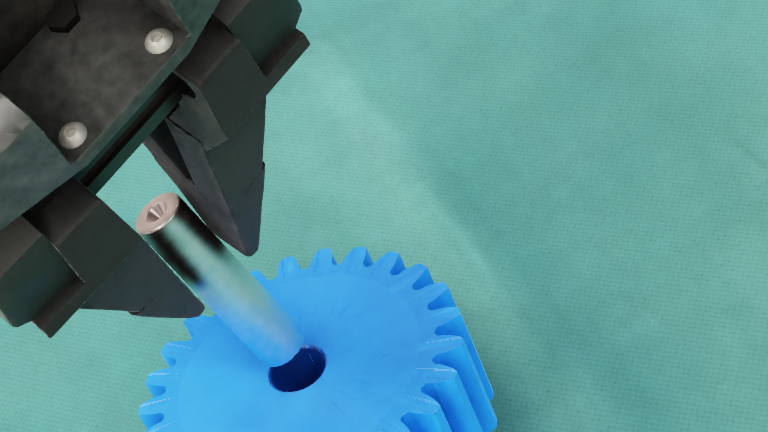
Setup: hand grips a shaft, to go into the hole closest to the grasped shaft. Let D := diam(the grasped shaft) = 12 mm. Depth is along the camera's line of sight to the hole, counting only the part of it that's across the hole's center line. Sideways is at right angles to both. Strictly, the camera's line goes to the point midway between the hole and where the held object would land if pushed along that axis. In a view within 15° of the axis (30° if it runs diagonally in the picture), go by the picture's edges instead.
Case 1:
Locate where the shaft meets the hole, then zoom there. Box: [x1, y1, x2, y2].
[130, 150, 400, 420]
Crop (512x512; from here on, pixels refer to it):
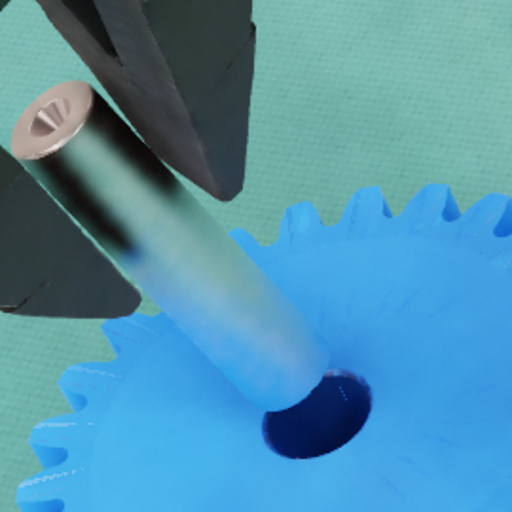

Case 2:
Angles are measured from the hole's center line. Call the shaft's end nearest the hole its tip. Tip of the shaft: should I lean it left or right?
Left.

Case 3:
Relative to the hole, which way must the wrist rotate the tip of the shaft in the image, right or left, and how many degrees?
Left, 12.7 degrees

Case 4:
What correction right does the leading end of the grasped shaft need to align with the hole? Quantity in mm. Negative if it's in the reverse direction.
1

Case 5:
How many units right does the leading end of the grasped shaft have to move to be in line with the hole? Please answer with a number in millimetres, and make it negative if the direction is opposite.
1

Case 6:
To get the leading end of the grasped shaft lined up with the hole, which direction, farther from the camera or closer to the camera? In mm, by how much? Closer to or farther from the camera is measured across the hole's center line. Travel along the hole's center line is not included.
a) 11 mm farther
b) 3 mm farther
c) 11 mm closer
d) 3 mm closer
d

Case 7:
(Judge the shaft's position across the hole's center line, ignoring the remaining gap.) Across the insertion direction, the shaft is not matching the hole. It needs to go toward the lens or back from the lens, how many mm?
Toward the lens, 3 mm.
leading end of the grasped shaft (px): [291, 374]
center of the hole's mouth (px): [317, 413]
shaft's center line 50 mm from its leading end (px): [50, 117]
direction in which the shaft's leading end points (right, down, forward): [0.52, 0.63, 0.57]
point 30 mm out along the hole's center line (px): [230, 247]
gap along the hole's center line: 5 mm
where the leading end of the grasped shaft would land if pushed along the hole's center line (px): [305, 400]
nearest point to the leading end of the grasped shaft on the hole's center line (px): [303, 387]
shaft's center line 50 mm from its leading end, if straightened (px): [140, 83]
